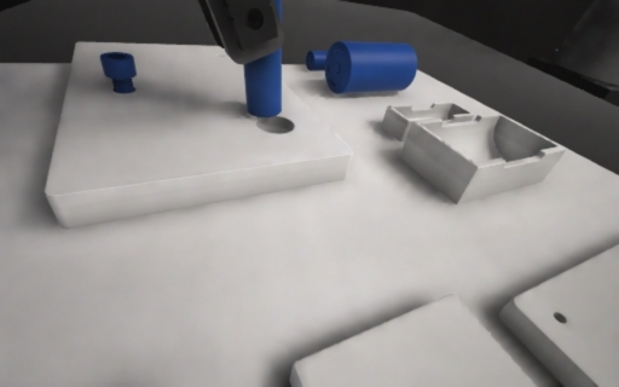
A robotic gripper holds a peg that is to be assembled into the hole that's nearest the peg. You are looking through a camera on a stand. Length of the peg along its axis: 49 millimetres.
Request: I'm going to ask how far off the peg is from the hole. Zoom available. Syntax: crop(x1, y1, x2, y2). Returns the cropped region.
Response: crop(170, 30, 300, 160)
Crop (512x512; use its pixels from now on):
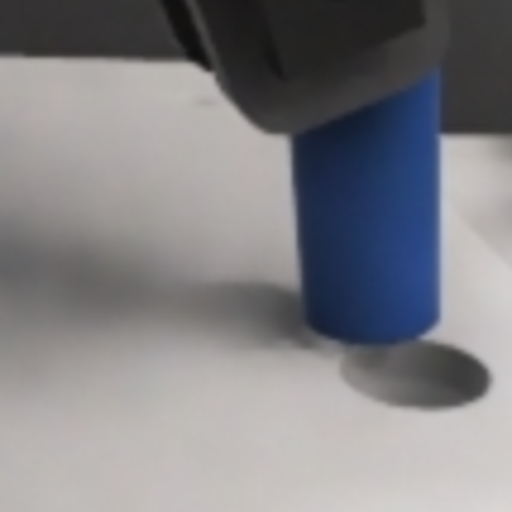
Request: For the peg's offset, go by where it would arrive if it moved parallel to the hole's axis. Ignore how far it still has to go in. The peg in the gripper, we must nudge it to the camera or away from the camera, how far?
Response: To the camera, 10 mm.
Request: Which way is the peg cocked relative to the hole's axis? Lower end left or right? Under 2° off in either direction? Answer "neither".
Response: Right
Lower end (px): (372, 318)
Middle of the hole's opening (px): (415, 371)
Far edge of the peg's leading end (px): (375, 291)
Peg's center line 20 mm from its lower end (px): (365, 144)
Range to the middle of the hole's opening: 14.6 cm
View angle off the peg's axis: 67°
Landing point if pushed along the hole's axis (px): (371, 329)
